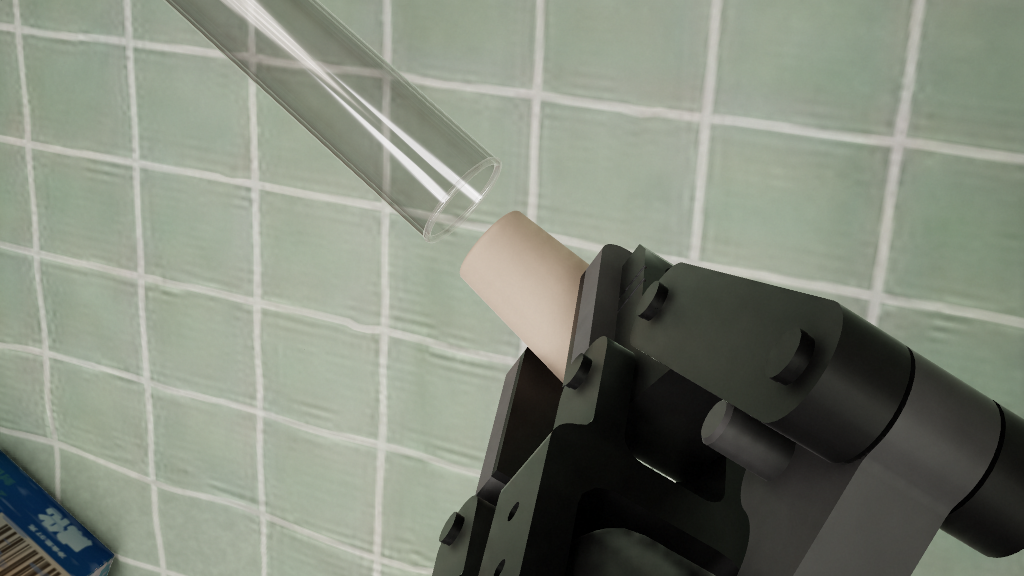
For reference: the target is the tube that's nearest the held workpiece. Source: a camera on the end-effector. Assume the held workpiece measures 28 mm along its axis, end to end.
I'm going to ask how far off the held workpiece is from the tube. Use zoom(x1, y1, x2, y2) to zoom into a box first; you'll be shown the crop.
zoom(330, 100, 590, 360)
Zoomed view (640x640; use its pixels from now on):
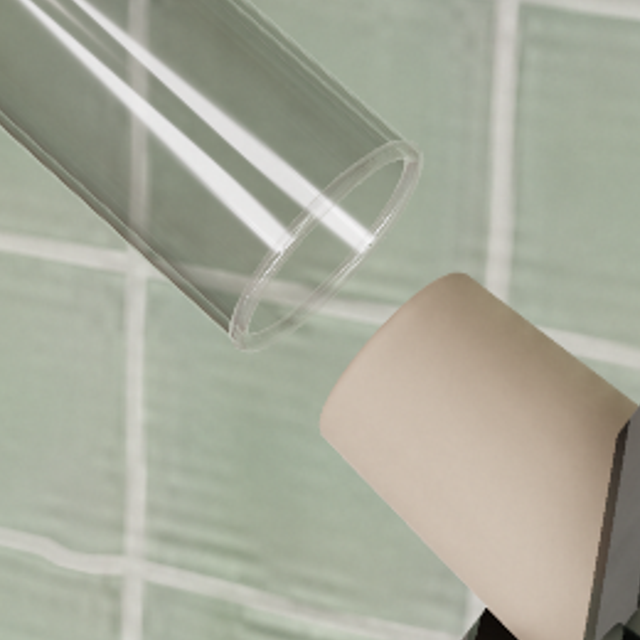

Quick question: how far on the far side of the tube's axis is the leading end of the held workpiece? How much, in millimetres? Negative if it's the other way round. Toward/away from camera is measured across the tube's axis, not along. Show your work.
Leading end at (389, 350), tube at (333, 252)
Gap along the axis ≈ 8.8 mm
Pushed straight in, it lands at (300, 270)
Its miss has a component of 13.5 px towards the camera
Scale that way ≈ 3.43 px/mm
Offset = 13.5 / 3.43 = 3.9 mm
Answer: -3.9

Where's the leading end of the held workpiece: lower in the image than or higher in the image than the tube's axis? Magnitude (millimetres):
Lower, 2.6 mm
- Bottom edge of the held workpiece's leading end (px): (316, 432)
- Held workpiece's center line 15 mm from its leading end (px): (545, 489)
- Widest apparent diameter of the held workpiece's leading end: 219 px
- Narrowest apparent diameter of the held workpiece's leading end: 49 px
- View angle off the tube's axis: 76°
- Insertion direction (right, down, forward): [-0.73, -0.66, 0.17]
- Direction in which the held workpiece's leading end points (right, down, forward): [-0.73, -0.66, 0.19]
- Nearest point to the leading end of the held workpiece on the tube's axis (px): (421, 331)
